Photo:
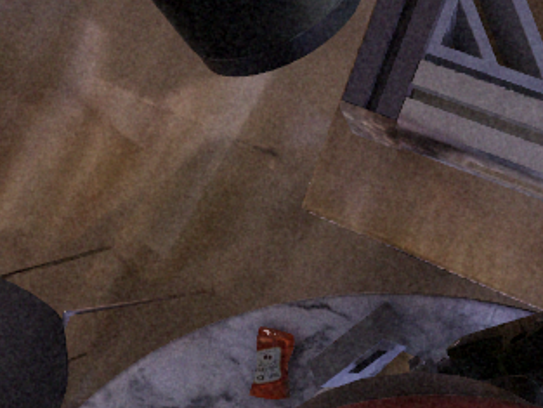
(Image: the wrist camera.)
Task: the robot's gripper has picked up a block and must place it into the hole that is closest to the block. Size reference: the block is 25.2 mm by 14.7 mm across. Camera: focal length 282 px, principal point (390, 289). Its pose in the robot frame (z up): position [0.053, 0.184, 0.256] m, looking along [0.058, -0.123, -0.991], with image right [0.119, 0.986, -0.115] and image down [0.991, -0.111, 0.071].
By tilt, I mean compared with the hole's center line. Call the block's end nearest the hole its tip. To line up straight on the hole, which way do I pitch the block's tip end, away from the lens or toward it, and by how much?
Toward the lens, 17°
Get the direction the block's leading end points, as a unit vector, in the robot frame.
[-0.60, -0.44, -0.67]
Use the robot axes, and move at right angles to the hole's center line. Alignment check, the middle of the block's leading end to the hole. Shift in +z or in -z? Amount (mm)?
Can't tell exactly from this view: probably between 2.0 mm +z and 14.0 mm +z. A closer look or another angle would help.
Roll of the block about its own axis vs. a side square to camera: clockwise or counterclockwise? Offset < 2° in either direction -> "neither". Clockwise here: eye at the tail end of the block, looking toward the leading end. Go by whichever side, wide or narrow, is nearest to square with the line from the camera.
counterclockwise
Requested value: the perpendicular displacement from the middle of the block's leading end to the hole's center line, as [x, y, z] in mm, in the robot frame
[4.4, -11.7, 4.8]
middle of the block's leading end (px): (394, 366)
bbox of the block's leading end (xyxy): [373, 350, 413, 380]
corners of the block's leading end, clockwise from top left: (373, 376), (401, 350), (413, 356), (387, 380)
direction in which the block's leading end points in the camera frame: [-0.43, -0.59, 0.68]
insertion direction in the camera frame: [-0.50, -0.75, 0.43]
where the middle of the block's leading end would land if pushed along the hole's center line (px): (385, 351)
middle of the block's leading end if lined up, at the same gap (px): (376, 376)
